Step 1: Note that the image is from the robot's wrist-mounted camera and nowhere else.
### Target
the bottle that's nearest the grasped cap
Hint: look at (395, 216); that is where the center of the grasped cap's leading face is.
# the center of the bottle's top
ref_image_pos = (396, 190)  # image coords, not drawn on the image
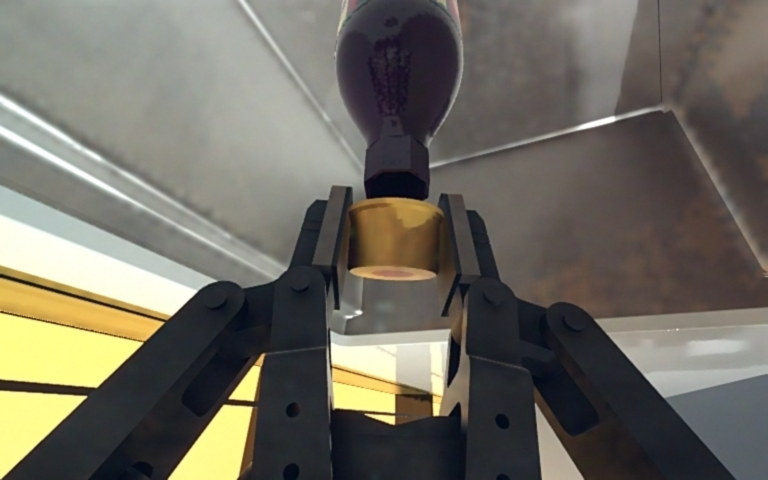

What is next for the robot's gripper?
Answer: Tilt the grasped cap's tail end 14° to the near side, pivoting on its leading end. Move the grasped cap 5.9 mm to the far side. Then guide it straight on.

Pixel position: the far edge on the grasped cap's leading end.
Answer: (395, 229)

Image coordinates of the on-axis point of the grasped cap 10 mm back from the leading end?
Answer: (394, 244)

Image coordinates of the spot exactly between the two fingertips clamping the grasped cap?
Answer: (394, 221)

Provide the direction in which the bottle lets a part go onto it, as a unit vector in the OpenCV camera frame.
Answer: [0.03, -0.88, 0.48]

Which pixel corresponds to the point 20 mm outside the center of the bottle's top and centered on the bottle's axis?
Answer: (396, 236)

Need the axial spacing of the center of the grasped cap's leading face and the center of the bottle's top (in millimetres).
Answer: 15.5

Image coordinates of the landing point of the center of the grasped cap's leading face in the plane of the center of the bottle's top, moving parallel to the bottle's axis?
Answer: (395, 180)

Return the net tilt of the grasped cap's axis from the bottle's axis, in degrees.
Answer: 14

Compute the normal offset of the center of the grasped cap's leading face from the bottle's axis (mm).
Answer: 6.0
